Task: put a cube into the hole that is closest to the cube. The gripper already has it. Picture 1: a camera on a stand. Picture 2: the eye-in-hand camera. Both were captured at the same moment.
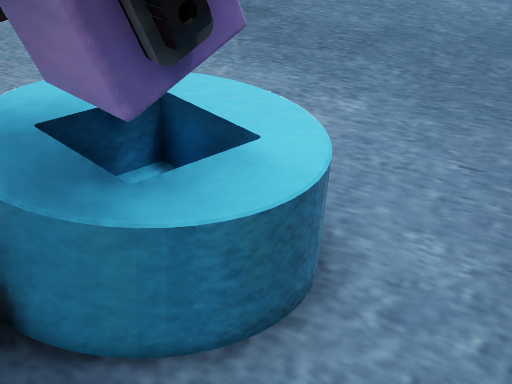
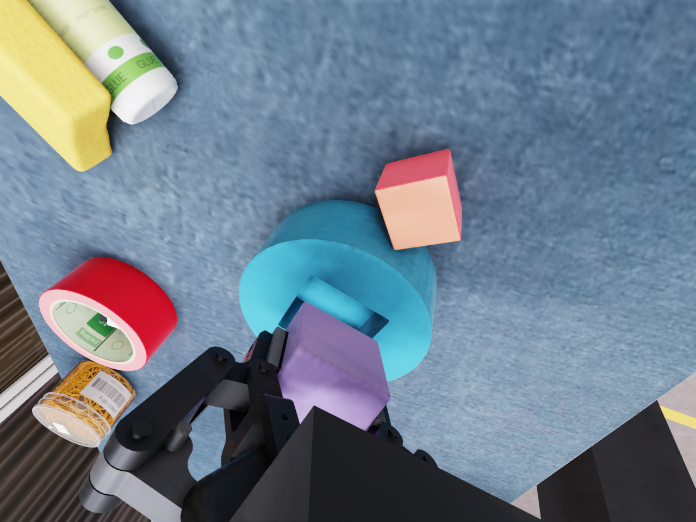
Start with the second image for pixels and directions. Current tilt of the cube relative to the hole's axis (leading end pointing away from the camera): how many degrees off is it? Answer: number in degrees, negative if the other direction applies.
24
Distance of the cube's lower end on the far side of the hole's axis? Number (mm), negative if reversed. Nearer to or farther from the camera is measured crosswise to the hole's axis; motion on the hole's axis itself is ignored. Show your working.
The second image: leading end at (318, 355), hole at (330, 323)
The first image: leading end at (145, 56), hole at (148, 131)
Let g be the gap along the axis, d the offset away from the second image's camera, and s the offset to the right in the second image
s ≈ 0.6 mm
In the second image it looks 19.8 mm out along the axis: 0.76 g + 0.65 d = 19.8
In the first image it looks -1.2 mm across the axis (right is positive): 0.63 d - 0.77 s = -1.2
Solving: g = 27.1 mm, d = -1.2 mm
Answer: -1.2
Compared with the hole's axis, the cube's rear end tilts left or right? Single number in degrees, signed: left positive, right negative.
-10
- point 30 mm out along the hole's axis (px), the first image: (148, 47)
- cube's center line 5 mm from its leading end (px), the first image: (139, 43)
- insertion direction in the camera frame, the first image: [-0.07, 0.88, 0.47]
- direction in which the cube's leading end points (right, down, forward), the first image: [0.30, 0.69, 0.66]
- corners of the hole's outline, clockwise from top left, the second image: (311, 274), (390, 320), (346, 363), (277, 325)
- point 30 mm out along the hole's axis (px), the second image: (315, 360)
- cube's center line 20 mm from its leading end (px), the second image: (317, 375)
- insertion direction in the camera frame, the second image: [0.25, -0.59, 0.77]
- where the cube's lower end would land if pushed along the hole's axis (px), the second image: (331, 322)
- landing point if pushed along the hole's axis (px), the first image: (145, 131)
